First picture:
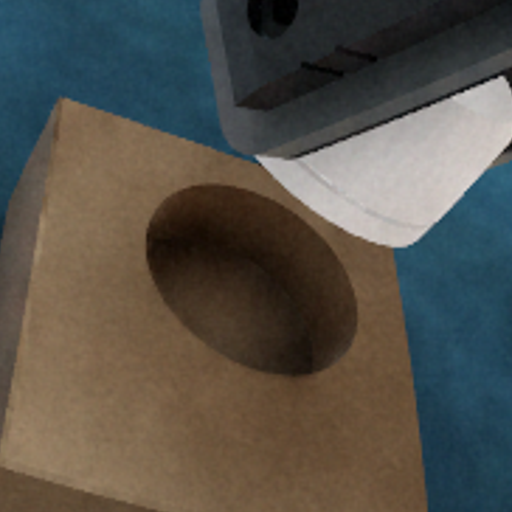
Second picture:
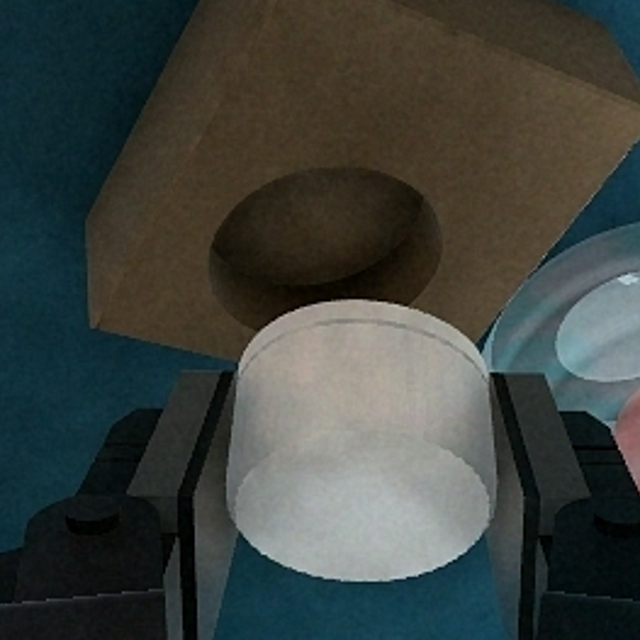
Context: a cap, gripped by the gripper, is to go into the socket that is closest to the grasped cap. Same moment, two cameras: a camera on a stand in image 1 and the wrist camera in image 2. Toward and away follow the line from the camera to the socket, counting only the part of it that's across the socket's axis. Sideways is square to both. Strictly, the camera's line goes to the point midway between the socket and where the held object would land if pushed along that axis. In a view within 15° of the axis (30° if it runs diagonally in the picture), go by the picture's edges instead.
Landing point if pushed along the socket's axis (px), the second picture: [334, 268]
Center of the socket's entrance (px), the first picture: [255, 275]
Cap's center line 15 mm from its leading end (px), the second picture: [362, 475]
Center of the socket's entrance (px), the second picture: [327, 258]

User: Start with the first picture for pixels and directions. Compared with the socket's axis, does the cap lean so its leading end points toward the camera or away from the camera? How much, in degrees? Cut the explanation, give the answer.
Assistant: Toward, 9 degrees

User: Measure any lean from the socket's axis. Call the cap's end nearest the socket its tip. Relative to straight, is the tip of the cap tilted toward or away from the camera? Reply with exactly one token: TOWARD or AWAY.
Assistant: TOWARD
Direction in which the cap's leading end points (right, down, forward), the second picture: [-0.01, -0.67, 0.74]
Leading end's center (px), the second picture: [363, 382]

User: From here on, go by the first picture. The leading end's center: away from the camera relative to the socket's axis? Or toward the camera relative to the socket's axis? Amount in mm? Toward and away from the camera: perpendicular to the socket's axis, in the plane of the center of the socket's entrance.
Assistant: Away, 0.3 mm
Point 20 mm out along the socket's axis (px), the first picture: [329, 175]
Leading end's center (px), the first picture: [322, 152]

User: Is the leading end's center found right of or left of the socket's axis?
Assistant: Left

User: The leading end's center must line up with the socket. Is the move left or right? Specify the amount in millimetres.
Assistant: Right, 2.4 mm
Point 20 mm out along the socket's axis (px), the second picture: [353, 361]
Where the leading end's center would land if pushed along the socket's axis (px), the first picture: [243, 263]

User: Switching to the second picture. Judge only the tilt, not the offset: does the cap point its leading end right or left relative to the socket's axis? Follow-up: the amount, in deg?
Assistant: Right, 11 degrees

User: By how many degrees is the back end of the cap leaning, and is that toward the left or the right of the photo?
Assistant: 11°, toward the left.
